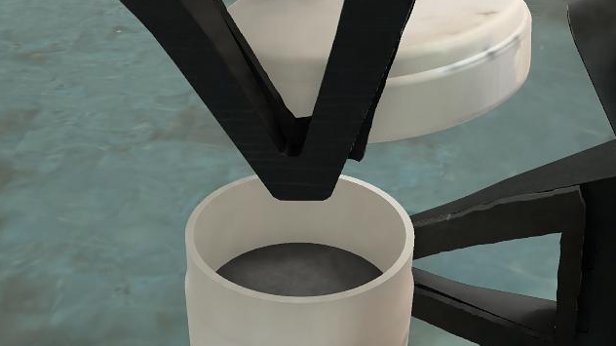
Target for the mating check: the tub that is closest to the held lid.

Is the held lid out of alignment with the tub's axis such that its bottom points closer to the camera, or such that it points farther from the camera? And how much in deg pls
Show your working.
If it were straight, the held lid would be seen about 66° from end-on
It's seen about 68° from end-on
Its tail end leans 68 - 66 = 2° farther from the camera, so its bottom points closer to the camera
=> Closer, 2°
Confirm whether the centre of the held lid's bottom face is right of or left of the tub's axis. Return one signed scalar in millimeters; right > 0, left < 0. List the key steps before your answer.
Bottom at (372, 75), tub at (299, 228)
Gap along the axis ≈ 39.9 mm
Pushed straight on, it lands at (363, 233)
Its miss has a component of 63.4 px right
Scale that way ≈ 4.32 px/mm
Offset = 63.4 / 4.32 = 14.7 mm
=> 14.7
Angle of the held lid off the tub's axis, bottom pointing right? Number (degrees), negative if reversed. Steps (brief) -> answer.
Bottom at (372, 75)
10 mm back along its center line: (367, 28)
If it were straight, that would be at (375, 29)
The difference has a component of 7.4 px left
At about 5.03 px/mm, that's 7.4 / 5.03 = 1.5 mm
Its tail end leans asin(1.5 / 10) = 9° that way, so its bottom points right
=> 9
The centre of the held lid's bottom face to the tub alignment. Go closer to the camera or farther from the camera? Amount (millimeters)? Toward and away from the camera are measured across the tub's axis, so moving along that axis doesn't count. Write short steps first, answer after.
Bottom at (372, 75), tub at (299, 228)
Gap along the axis ≈ 39.9 mm
Pushed straight on, it lands at (363, 233)
Its miss has a component of 3.5 px closer to the camera
Scale that way ≈ 2.49 px/mm
Offset = 3.5 / 2.49 = 1.4 mm
=> Farther, 1.4 mm
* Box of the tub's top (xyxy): [184, 170, 413, 301]
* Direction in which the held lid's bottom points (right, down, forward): [0.13, 0.86, 0.49]
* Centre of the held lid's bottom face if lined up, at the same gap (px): (301, 70)
